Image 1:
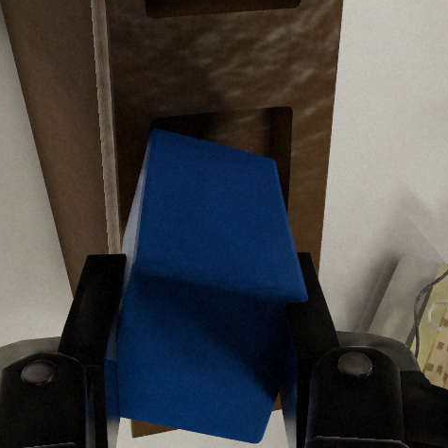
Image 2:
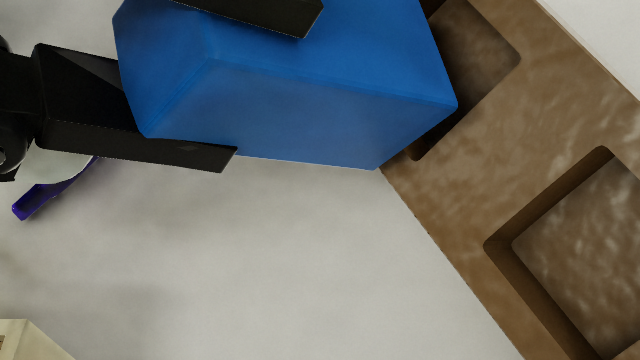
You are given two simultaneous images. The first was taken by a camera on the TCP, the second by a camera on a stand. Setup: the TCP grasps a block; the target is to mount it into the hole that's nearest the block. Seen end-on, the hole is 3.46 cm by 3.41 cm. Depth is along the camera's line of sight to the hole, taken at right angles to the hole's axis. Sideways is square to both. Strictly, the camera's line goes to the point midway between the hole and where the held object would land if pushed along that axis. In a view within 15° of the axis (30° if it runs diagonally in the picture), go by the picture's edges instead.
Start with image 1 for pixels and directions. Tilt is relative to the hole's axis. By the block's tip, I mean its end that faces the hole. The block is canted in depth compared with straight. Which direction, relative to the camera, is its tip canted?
Away from the camera
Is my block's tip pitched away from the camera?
Yes.
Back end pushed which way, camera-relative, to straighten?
Away from the camera.
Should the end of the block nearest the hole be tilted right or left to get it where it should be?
left
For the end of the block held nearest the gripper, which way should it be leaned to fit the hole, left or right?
right
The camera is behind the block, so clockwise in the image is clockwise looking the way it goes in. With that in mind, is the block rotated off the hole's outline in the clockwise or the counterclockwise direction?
It's rotated off in the clockwise direction.
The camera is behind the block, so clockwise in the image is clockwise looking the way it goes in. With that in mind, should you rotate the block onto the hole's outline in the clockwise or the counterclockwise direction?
Rotate it in the counterclockwise direction.
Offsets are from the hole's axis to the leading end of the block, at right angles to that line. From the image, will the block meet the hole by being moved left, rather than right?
No
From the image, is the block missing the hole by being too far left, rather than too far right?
Yes
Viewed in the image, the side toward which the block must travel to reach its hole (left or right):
Right
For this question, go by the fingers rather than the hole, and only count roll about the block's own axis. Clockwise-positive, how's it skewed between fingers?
+14.9°
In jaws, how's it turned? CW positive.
+14.9°
